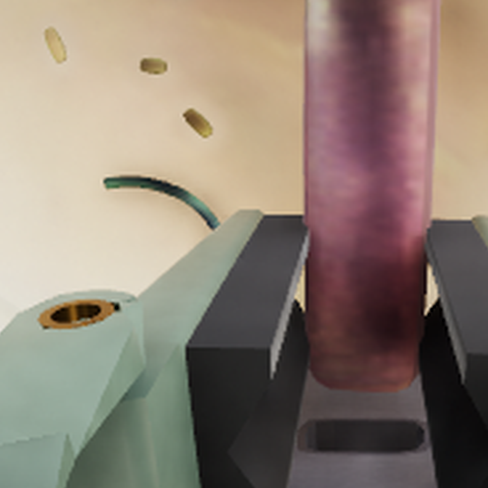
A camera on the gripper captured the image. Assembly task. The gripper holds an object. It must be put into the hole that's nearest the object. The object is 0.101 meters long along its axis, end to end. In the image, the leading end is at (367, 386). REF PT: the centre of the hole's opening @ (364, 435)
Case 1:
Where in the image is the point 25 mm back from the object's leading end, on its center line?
(369, 236)
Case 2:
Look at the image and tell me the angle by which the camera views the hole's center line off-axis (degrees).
58
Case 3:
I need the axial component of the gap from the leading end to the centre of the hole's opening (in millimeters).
6
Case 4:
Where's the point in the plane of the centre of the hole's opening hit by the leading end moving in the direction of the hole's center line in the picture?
(366, 420)
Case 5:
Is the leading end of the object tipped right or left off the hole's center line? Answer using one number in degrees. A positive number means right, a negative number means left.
0
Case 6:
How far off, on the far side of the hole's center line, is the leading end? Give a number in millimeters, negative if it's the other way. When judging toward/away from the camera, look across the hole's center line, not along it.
5
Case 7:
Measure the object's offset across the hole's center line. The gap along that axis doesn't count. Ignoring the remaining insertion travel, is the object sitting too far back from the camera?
Yes.
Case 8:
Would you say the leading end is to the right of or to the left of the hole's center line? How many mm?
0 mm
